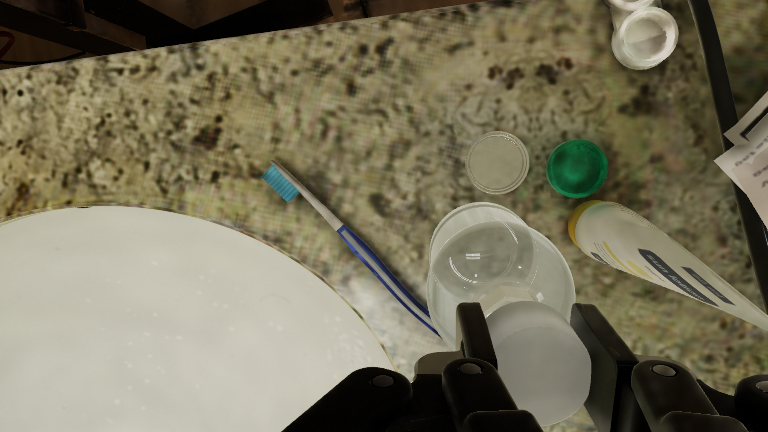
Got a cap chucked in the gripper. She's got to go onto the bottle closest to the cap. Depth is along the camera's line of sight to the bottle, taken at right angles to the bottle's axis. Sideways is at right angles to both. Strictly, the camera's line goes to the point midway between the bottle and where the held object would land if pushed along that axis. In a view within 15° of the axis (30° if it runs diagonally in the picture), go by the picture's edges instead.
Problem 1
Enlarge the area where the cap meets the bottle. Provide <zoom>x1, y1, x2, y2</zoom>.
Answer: <zoom>430, 260, 590, 420</zoom>
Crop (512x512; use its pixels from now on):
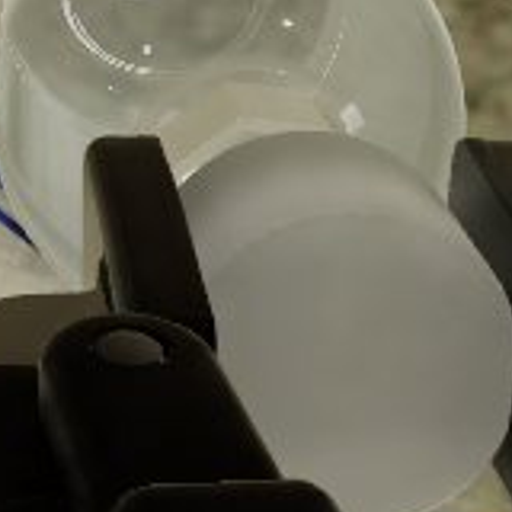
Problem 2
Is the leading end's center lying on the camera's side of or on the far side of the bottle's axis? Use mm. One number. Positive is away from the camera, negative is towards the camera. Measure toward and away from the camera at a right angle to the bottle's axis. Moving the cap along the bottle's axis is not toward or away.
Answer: -1.8
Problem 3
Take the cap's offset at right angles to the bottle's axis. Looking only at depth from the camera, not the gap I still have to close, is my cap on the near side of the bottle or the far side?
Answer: It's on the near side.
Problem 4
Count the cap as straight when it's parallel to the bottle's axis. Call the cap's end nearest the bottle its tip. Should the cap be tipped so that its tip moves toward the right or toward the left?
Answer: Its tip should move toward the right.
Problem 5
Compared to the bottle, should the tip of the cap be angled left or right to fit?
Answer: Right.
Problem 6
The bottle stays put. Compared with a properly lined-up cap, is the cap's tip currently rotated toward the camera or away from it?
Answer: The tip is rotated 6° toward the camera.
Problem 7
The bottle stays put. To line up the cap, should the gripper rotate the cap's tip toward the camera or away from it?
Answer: Rotate the tip 6° away from the camera.
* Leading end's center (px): (301, 282)
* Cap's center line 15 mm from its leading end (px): (339, 358)
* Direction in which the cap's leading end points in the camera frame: [0.04, -0.18, 0.98]
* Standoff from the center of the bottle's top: 22.3 mm
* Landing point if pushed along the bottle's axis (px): (271, 209)
